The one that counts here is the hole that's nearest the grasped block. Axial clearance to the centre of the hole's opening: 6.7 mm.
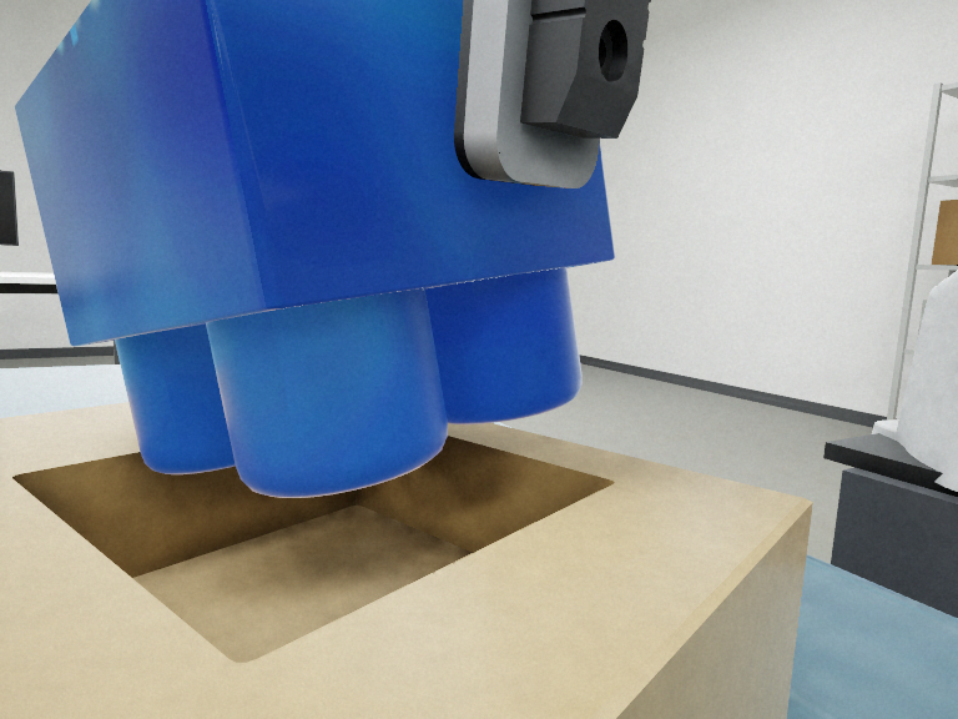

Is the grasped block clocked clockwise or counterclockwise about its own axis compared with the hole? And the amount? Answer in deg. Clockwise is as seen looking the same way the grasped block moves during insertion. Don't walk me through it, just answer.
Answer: clockwise, 1.9°
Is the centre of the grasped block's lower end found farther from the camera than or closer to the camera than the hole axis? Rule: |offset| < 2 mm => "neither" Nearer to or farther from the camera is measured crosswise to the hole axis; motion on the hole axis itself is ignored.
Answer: farther
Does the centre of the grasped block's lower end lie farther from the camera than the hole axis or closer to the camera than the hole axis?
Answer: farther
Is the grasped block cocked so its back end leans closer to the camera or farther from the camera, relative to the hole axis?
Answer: farther
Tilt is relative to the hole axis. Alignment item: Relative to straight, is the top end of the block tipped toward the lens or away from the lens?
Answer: The top end is tipped 3.8° away from the lens.
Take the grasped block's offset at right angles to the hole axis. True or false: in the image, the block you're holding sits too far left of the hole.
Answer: False
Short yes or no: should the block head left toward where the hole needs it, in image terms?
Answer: Yes
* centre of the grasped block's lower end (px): (371,430)
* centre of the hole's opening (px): (327,479)
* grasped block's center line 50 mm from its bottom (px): (315,123)
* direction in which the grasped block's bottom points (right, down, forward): [0.16, 0.98, 0.11]
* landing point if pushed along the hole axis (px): (370,469)
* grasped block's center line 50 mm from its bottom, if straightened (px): (377,117)
